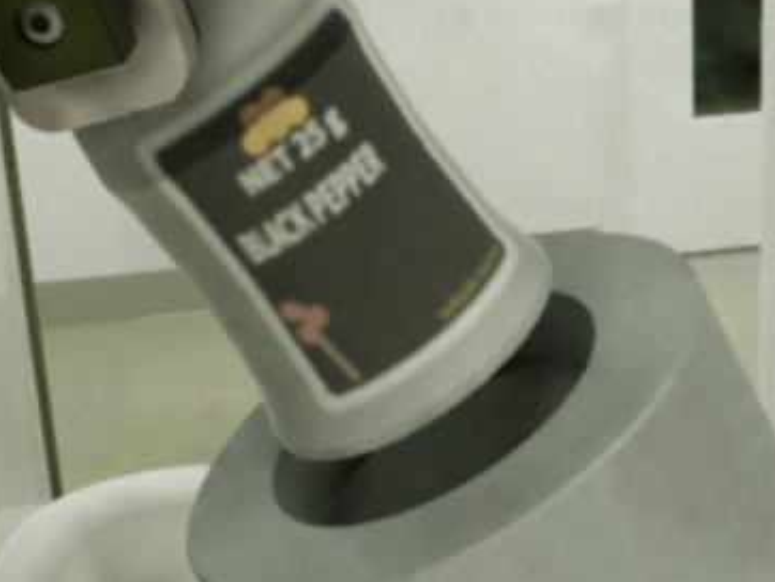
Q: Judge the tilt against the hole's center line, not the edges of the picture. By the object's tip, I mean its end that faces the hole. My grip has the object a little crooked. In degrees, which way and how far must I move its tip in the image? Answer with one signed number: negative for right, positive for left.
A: 3.9°

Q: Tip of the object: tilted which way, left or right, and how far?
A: 3.9° to the right

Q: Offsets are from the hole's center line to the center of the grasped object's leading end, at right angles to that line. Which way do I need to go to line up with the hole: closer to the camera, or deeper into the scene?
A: Closer to the camera.
